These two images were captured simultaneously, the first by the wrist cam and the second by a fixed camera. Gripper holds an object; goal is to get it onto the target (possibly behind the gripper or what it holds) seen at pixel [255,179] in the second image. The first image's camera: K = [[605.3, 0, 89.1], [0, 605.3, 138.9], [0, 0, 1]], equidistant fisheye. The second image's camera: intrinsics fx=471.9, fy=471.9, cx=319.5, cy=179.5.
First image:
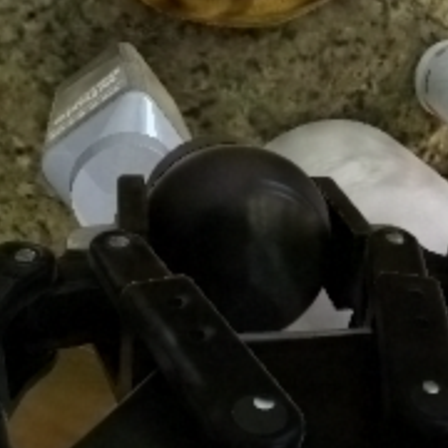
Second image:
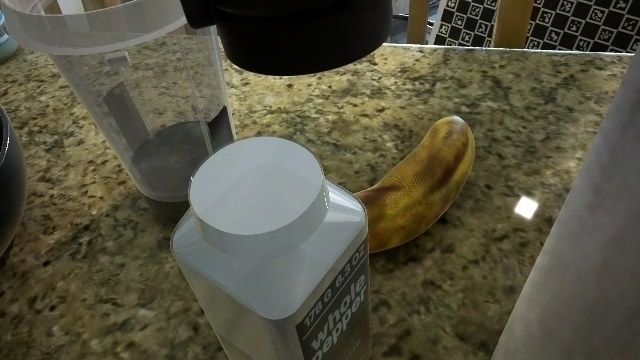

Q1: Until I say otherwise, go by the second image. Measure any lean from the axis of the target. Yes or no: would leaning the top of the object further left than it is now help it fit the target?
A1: no

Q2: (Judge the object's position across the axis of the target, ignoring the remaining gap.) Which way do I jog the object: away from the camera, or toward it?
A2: toward

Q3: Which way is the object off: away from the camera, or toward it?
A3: away

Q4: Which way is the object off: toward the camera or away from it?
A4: Away from the camera, 15.8 mm.

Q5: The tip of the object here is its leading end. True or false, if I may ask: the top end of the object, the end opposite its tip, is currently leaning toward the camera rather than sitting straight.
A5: False

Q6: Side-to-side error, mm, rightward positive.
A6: 22.8 mm

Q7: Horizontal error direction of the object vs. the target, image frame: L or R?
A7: R
